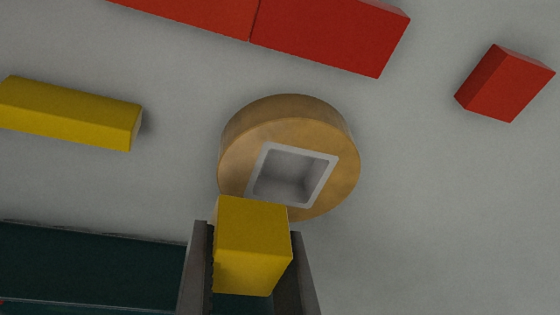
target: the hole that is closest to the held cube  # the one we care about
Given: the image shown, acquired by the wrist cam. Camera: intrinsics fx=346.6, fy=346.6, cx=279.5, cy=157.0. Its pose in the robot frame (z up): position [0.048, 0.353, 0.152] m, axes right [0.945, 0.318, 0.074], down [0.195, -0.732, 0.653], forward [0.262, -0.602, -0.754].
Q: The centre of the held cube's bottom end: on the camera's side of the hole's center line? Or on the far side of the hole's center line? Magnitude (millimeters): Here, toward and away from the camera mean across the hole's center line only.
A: Camera's side, 4.2 mm
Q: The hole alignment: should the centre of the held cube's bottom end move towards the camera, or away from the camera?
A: Away
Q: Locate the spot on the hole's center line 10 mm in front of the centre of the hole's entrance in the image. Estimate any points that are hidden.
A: (291, 192)
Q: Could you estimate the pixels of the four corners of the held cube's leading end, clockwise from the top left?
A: (218, 192), (286, 202), (265, 243), (204, 236)
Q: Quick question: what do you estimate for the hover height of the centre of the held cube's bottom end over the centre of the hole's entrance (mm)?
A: 28.3 mm
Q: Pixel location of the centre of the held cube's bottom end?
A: (244, 220)
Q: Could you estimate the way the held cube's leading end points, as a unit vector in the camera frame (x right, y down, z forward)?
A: [-0.09, -0.66, 0.74]
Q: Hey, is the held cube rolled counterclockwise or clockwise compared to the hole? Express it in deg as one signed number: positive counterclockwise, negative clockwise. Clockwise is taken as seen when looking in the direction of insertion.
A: 0
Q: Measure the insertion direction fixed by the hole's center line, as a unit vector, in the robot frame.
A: [0.00, 0.00, -1.00]
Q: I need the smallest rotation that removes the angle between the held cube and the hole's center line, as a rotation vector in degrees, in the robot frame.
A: [-1, -1, 0]
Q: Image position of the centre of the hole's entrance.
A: (289, 178)
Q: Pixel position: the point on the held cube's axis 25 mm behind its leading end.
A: (245, 272)
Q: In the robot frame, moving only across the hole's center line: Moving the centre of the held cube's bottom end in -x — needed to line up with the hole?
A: No
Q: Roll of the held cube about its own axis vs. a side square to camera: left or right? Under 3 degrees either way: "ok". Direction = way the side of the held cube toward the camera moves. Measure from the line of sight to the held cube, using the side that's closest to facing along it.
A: Right
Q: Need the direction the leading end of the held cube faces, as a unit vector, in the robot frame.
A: [-0.02, 0.01, -1.00]
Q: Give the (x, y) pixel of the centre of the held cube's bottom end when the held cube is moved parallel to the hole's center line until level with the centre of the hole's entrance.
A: (244, 175)
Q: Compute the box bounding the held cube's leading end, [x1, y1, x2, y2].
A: [204, 192, 286, 243]
